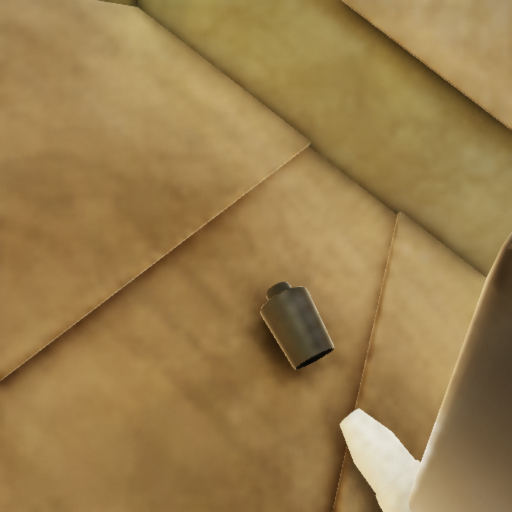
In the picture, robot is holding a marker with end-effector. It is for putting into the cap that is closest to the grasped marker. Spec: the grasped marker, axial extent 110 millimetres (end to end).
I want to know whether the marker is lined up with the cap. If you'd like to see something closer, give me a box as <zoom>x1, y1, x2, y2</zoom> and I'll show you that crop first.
<zoom>230, 262, 480, 512</zoom>
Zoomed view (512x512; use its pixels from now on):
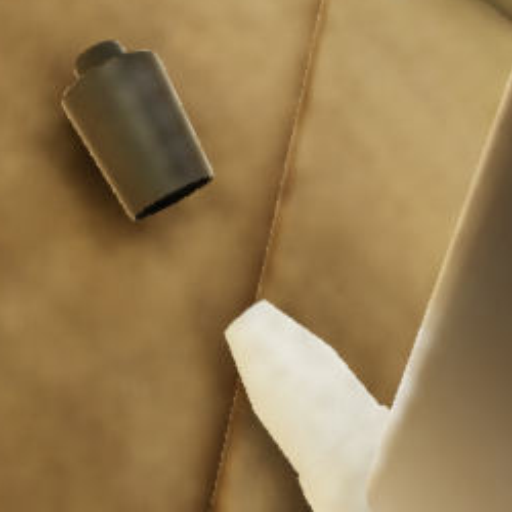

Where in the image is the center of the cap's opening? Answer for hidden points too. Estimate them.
(172, 196)

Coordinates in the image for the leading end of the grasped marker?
(245, 317)

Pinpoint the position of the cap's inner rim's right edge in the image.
(212, 175)

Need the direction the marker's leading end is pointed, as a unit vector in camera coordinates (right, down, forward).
[-0.52, -0.60, 0.60]

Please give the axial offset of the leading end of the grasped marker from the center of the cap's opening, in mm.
20 mm

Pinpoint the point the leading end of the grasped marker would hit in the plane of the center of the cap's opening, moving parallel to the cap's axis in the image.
(179, 196)

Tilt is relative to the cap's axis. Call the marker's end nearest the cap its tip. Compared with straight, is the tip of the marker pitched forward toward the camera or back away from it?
The tip is pitched back away from the camera.

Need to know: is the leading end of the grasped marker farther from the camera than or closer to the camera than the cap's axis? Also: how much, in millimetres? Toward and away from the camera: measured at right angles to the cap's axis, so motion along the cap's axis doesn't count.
Can't tell exactly from this view: probably between 2 mm closer and 10 mm farther. I'd look again from closer, or from another side.

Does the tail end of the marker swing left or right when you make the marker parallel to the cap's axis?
left
